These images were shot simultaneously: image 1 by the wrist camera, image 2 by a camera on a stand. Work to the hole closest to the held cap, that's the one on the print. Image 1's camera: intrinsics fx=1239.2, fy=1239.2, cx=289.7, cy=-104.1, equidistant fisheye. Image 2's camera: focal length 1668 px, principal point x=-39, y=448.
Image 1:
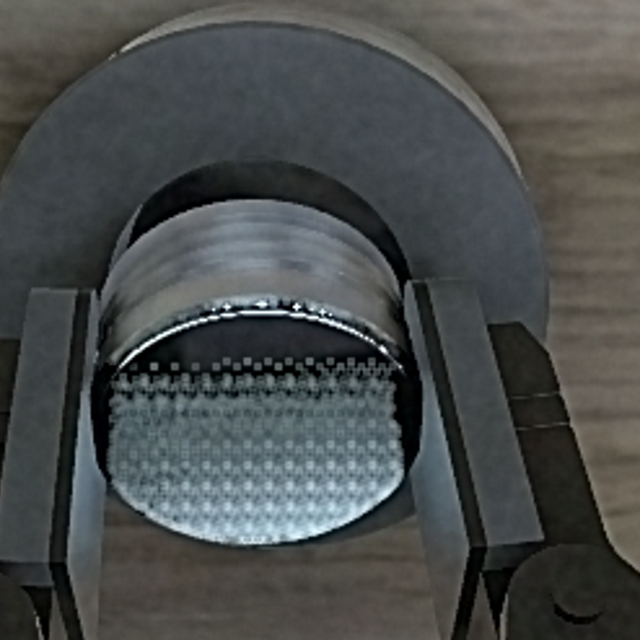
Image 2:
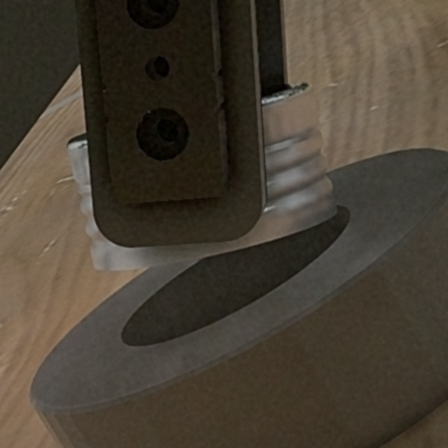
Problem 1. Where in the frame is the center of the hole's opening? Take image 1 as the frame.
x=258, y=307
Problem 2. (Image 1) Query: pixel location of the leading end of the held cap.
x=251, y=327
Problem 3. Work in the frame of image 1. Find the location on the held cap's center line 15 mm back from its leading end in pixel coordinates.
x=256, y=413
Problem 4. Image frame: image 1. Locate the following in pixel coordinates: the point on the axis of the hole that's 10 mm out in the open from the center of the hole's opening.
x=248, y=338
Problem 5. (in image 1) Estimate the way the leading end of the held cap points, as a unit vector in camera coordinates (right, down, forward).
[-0.06, -0.31, 0.95]
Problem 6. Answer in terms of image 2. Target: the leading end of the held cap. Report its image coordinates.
x=214, y=238
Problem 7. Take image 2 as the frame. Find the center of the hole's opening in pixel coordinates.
x=232, y=274
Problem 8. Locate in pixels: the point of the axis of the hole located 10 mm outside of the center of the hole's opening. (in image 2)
x=199, y=215
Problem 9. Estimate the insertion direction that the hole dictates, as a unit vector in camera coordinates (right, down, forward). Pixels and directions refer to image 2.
[0.52, 0.82, 0.25]
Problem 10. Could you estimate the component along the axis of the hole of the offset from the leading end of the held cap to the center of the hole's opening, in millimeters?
6 mm
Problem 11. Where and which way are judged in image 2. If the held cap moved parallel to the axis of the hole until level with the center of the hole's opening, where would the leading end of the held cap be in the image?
x=234, y=274
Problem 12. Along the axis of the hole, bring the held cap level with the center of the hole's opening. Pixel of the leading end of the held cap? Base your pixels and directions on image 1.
x=257, y=309
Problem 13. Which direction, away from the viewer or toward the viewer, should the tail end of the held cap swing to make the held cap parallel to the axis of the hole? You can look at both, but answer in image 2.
Toward
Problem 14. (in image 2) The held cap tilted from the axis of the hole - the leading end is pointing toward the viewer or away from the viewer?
Toward
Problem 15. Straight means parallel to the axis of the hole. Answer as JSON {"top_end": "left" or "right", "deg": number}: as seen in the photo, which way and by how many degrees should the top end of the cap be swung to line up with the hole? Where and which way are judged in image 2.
{"top_end": "left", "deg": 17.3}
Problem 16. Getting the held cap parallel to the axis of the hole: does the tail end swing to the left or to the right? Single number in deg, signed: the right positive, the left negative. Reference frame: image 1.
-12.7
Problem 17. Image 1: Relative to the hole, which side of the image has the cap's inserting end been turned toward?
Left
